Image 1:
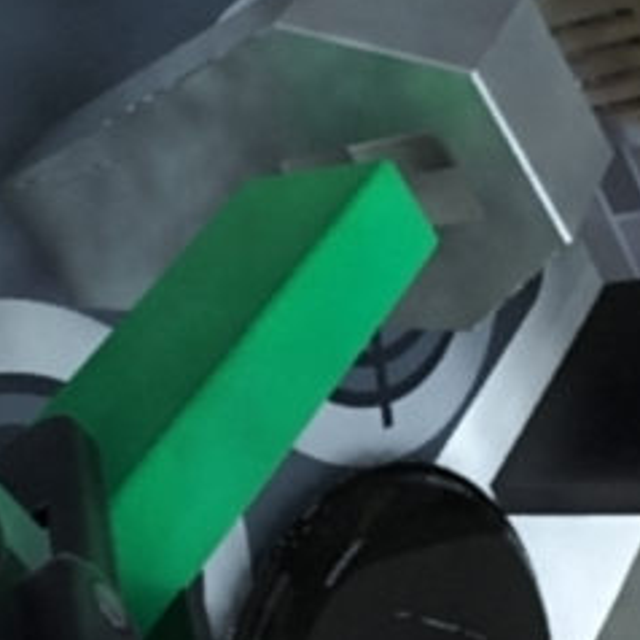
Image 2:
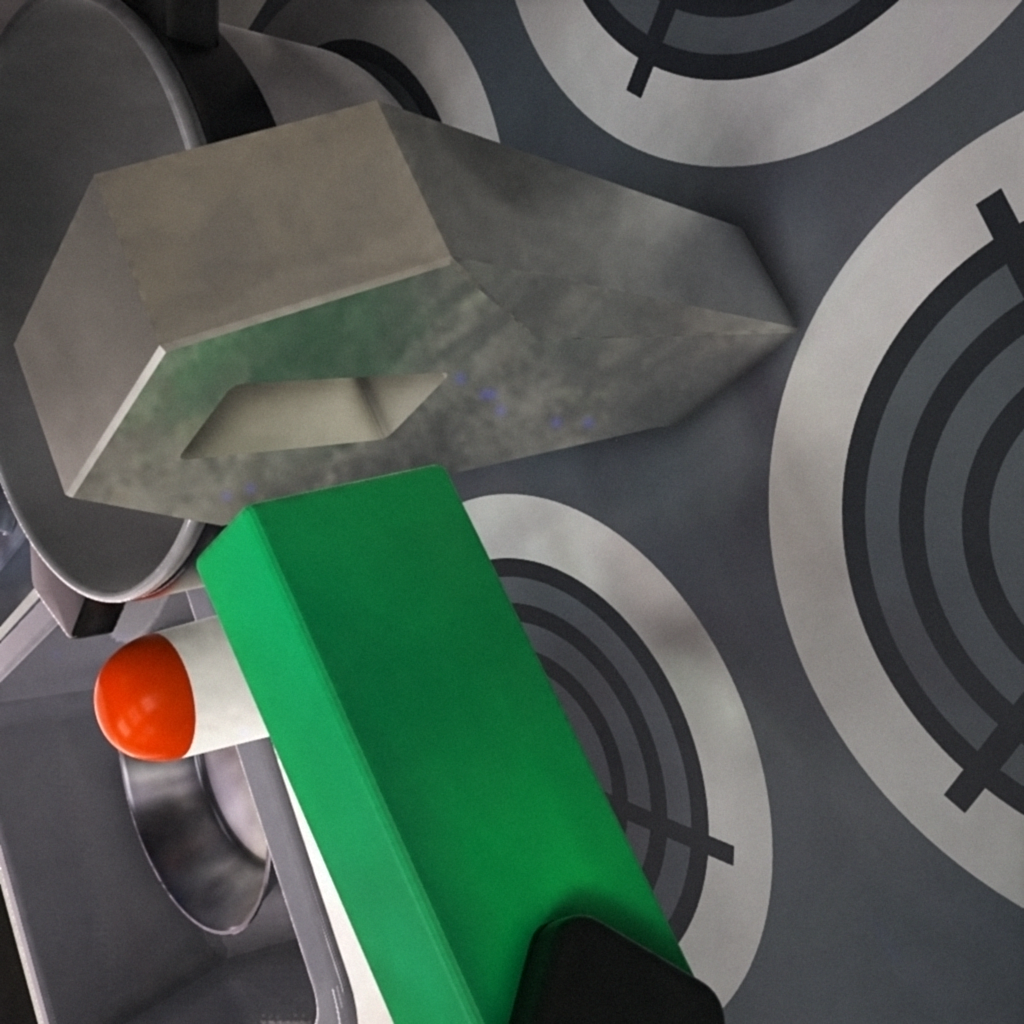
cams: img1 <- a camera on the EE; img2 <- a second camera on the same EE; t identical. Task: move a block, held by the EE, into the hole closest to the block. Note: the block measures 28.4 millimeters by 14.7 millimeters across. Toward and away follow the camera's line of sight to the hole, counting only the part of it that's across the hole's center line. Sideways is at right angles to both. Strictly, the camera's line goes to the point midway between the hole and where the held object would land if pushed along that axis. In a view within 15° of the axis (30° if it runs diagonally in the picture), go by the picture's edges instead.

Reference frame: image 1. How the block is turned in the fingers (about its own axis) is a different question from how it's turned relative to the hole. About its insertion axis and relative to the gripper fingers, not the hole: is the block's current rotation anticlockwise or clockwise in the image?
clockwise

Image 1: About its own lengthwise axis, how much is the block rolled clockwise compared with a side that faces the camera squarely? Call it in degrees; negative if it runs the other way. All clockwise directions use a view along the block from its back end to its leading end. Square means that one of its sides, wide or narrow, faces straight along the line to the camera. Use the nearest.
30

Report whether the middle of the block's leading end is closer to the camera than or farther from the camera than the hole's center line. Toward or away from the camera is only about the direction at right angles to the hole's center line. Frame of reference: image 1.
closer

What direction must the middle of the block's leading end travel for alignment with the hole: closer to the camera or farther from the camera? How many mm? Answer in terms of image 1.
3.6 mm farther

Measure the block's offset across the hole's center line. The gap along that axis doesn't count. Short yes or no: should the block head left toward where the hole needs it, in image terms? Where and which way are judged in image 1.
No

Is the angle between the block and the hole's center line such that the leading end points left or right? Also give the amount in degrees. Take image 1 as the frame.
3° right

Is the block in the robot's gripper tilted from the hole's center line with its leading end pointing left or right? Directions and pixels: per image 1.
right

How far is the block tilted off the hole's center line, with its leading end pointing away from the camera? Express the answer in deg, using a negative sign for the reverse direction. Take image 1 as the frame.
-3
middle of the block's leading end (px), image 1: [340, 207]
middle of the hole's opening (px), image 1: [378, 189]
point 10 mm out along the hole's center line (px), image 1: [348, 234]
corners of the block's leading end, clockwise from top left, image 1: [243, 176], [391, 152], [444, 241], [295, 255]
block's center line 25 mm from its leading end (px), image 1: [240, 332]
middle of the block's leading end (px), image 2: [322, 507]
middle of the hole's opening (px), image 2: [319, 414]
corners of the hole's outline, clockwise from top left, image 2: [233, 384], [451, 372], [386, 438], [176, 460]
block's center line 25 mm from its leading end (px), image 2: [413, 704]
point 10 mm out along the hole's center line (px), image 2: [350, 490]
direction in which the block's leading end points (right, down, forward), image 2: [-0.44, -0.88, 0.19]
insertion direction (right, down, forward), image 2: [-0.40, -0.88, 0.26]
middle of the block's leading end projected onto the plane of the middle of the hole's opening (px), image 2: [292, 435]
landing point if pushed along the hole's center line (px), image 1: [370, 163]

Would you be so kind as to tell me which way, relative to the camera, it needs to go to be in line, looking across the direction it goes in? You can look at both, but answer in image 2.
Toward the camera

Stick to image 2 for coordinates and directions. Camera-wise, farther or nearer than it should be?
Farther

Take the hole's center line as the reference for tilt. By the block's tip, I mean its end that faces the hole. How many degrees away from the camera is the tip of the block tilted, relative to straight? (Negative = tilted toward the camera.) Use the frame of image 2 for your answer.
-3°
